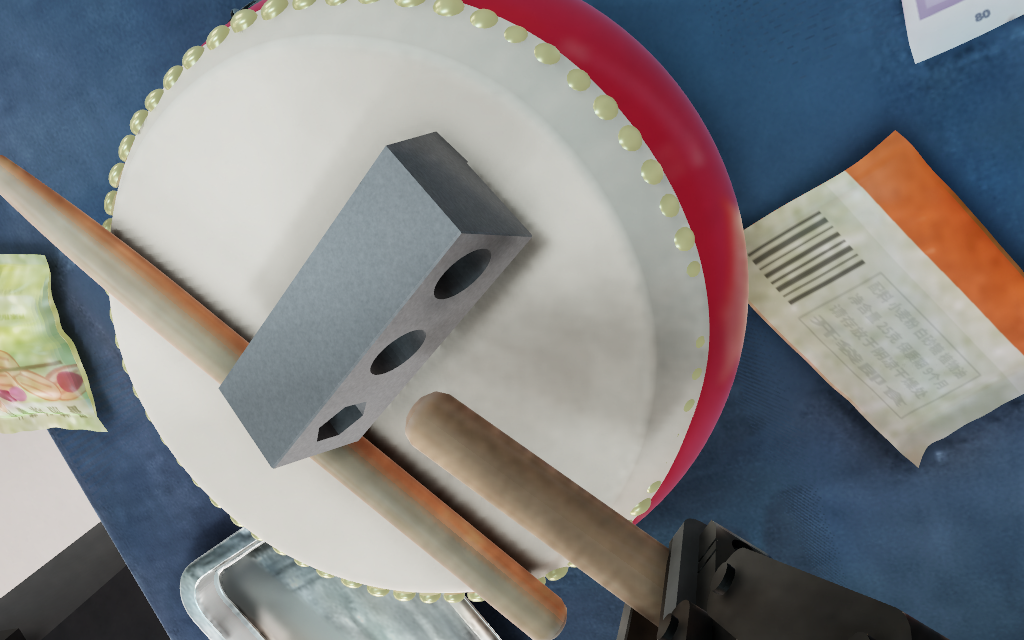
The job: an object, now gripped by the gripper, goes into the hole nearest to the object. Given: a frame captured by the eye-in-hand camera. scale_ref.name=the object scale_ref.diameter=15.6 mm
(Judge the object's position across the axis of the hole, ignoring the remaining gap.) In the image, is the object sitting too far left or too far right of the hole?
Left
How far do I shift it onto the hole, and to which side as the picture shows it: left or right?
5.2 mm to the right
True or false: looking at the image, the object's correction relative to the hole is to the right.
True
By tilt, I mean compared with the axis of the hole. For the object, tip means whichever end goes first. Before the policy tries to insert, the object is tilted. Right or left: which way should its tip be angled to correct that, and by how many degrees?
Right, 16 degrees
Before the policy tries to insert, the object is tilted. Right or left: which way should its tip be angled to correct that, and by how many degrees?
Right, 16 degrees
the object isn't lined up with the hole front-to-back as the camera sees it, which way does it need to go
back, away from the camera
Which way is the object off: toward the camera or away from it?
Toward the camera, 2.5 mm.
